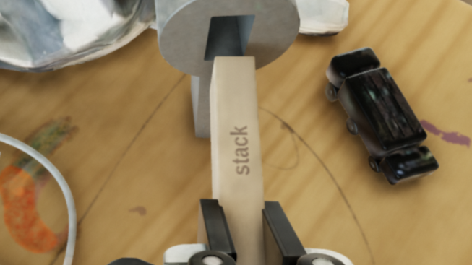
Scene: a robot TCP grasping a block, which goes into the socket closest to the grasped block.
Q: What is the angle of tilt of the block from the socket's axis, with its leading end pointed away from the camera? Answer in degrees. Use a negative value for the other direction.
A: -1
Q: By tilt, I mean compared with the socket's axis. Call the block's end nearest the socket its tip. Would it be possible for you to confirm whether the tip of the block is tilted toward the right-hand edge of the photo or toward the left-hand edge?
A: It is tilted toward the right-hand edge.
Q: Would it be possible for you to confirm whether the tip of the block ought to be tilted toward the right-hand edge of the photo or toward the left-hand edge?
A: It ought to be tilted toward the left-hand edge.
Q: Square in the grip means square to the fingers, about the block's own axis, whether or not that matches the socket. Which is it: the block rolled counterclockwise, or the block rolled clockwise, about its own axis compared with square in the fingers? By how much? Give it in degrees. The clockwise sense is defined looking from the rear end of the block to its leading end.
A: Counterclockwise, 2°
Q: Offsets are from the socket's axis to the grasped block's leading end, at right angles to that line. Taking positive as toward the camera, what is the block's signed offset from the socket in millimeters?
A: -12.2 mm
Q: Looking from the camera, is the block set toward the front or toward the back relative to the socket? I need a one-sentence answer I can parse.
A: It is set toward the back.
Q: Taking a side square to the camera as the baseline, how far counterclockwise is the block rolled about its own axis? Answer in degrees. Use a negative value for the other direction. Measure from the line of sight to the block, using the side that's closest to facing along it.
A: -8
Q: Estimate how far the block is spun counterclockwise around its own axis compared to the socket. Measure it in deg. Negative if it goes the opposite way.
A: 2
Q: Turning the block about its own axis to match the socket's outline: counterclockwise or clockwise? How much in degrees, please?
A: Clockwise, 2°
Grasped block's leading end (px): (230, 73)
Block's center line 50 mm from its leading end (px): (236, 199)
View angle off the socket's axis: 53°
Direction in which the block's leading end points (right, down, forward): [0.03, -0.92, 0.39]
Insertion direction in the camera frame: [-0.04, -0.90, 0.43]
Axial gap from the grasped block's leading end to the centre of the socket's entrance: 6.9 mm
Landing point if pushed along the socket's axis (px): (228, 58)
